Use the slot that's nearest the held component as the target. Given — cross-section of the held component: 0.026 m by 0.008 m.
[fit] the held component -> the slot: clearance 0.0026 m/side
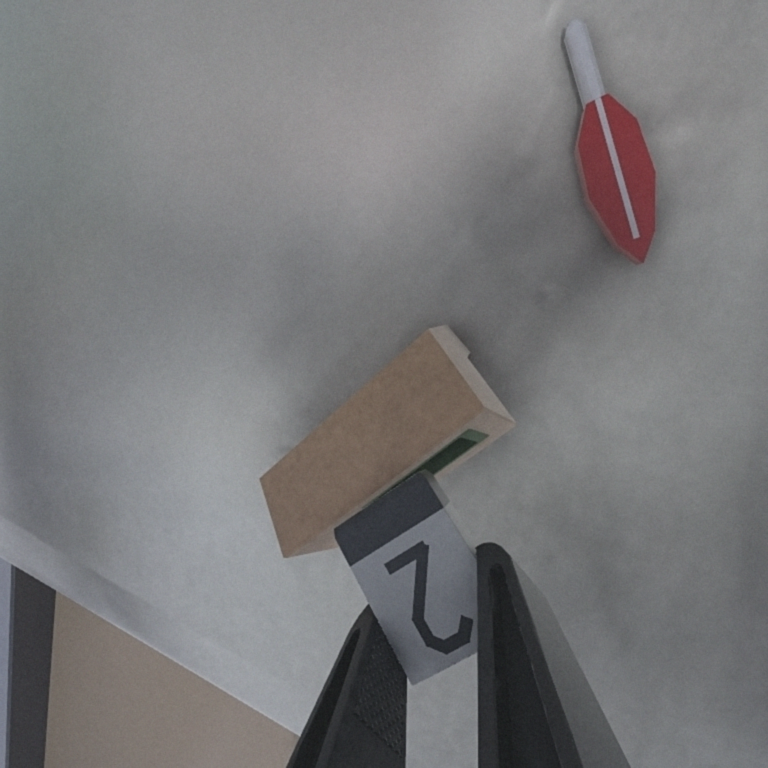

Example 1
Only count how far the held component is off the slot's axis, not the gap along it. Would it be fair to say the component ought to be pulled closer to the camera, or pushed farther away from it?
pushed
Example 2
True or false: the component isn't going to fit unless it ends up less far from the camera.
False
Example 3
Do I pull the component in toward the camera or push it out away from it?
Push it out away from the camera, 15.2 mm.
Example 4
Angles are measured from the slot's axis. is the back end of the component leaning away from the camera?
yes
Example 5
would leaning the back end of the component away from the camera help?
no
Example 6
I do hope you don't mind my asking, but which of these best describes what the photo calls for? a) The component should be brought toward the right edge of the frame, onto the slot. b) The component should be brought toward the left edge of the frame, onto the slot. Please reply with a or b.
a
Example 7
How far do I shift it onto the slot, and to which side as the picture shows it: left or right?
13.4 mm to the right
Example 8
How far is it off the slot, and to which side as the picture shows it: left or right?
13.4 mm to the left
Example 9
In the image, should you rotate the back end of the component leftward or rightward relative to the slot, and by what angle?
Leftward, 4.1°
